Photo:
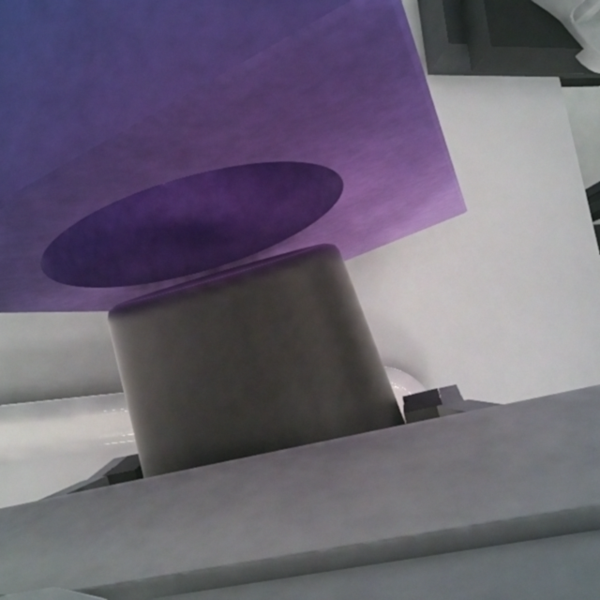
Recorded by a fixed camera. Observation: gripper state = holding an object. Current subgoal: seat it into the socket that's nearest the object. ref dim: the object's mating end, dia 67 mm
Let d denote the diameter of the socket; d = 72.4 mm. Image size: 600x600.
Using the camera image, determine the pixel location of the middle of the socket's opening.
[202, 235]
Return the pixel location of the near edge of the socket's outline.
[181, 177]
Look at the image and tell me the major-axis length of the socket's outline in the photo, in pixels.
313 px
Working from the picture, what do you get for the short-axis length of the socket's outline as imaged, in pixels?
95 px
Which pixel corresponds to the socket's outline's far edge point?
[213, 268]
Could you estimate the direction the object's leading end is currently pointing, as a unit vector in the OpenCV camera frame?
[-0.28, -0.95, -0.12]
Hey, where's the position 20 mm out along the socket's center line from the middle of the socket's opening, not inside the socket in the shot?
[226, 313]
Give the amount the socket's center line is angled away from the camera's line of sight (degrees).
73°
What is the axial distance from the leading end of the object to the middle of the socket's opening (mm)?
8.1 mm
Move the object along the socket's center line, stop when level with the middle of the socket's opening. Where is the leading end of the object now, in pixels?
[214, 244]
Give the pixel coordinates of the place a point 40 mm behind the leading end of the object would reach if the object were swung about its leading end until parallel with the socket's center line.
[271, 421]
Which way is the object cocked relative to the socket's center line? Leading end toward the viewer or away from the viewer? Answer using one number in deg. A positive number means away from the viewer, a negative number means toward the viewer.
-14
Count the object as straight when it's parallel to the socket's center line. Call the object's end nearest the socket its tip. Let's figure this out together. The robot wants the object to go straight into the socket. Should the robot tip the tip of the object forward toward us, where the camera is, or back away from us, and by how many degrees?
Back away from us, 14 degrees.
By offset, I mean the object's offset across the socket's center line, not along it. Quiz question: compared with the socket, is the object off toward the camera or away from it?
Away from it
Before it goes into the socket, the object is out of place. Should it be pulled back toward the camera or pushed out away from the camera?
Pulled back
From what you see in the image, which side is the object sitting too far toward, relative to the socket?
The right
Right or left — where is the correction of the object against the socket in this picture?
Left
